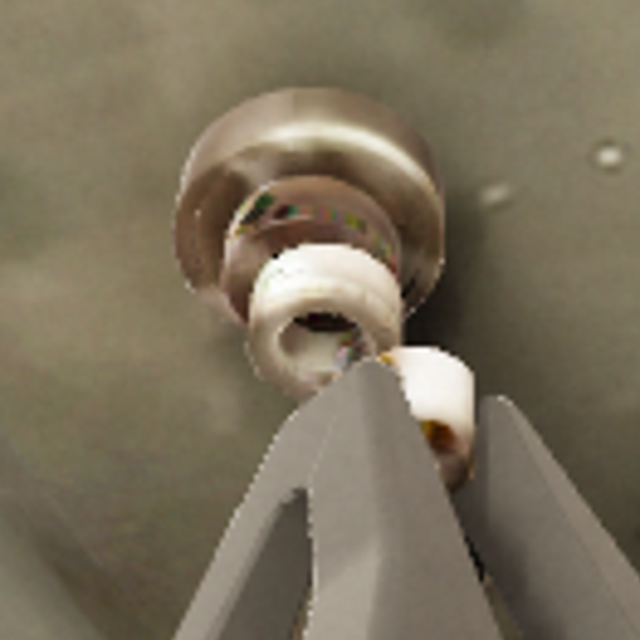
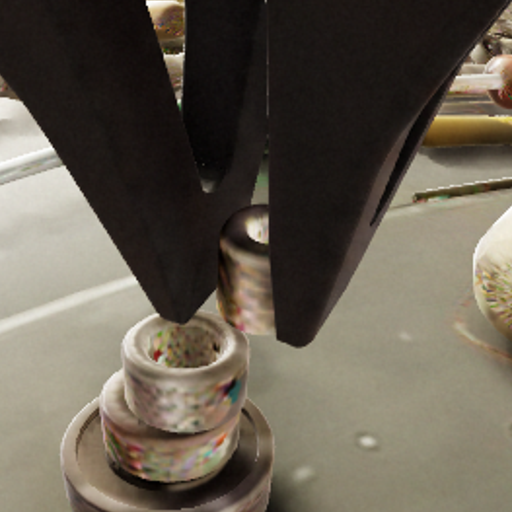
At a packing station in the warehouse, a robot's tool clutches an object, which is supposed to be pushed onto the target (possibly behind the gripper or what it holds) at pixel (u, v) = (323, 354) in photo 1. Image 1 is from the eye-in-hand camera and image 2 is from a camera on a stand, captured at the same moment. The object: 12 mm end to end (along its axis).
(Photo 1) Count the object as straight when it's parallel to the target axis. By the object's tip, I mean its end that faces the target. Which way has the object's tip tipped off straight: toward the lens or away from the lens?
Toward the lens, by 10°.
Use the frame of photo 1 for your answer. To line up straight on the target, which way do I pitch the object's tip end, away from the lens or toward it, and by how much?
Away from the lens, 10°
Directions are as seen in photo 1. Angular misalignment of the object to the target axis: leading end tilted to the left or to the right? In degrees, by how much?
Right, 2°
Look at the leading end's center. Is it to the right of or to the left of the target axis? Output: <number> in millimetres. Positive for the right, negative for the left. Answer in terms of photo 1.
10
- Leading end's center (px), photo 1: [417, 377]
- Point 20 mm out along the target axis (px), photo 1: [312, 494]
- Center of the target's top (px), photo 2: [185, 340]
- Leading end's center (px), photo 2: [262, 307]
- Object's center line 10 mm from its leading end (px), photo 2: [267, 243]
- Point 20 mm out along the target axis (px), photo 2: [184, 191]
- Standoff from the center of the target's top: 4 mm
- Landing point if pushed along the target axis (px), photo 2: [260, 331]
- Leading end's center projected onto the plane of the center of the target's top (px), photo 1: [417, 353]
